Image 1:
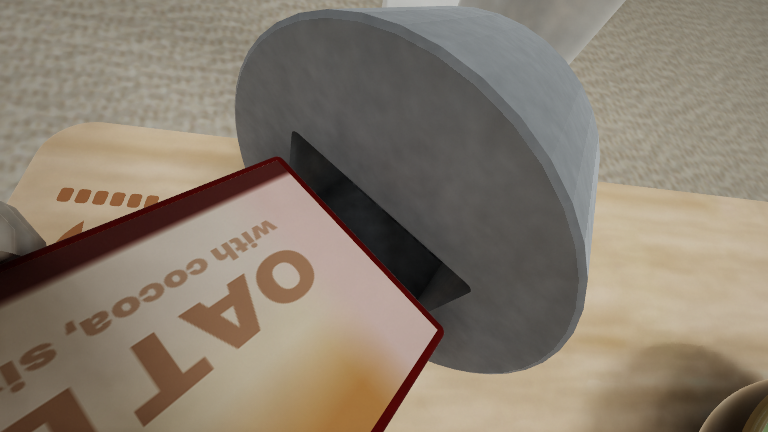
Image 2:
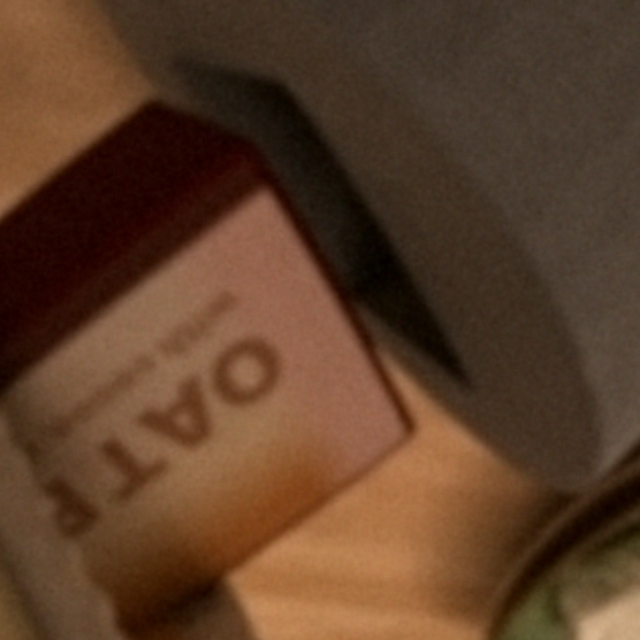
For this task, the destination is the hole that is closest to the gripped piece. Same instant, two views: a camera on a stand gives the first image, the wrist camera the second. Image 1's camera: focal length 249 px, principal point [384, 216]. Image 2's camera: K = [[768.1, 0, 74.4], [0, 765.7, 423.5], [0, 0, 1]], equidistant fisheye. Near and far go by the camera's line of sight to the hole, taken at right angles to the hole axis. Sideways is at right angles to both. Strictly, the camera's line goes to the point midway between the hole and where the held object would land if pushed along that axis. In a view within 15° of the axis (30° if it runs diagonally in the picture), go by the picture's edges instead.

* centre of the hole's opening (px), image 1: [355, 243]
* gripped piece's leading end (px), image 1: [340, 265]
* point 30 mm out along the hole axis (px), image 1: [278, 314]
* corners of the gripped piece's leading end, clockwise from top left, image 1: [279, 151], [450, 330], [385, 348], [278, 228]
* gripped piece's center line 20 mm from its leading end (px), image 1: [283, 312]
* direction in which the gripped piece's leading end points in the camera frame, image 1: [0.63, -0.49, 0.60]
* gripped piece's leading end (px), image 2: [291, 256]
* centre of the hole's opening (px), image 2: [326, 217]
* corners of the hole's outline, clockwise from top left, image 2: [165, 57], [284, 81], [479, 398], [347, 297]
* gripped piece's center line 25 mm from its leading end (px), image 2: [172, 347]
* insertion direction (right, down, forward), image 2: [0.73, -0.65, -0.20]
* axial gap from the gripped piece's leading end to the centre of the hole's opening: 8 mm
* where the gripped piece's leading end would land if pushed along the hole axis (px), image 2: [327, 223]
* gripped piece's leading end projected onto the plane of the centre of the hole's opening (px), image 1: [358, 248]

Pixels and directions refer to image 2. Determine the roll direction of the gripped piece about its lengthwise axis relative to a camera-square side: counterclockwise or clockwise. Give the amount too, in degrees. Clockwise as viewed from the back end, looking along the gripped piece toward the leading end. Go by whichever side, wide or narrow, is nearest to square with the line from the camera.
31° clockwise

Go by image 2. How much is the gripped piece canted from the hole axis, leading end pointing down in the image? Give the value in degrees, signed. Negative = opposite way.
4

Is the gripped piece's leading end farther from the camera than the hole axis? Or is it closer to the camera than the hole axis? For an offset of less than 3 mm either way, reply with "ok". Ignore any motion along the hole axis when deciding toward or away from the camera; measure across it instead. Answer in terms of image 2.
ok

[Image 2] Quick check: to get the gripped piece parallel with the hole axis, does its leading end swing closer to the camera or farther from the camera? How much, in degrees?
1° closer

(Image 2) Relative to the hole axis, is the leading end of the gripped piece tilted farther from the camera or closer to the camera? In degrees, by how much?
1° farther

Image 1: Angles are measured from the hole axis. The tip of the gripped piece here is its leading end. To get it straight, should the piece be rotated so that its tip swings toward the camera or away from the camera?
Away from the camera

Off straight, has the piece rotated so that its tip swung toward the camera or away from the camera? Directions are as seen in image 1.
Toward the camera

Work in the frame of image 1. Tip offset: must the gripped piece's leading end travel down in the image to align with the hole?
no
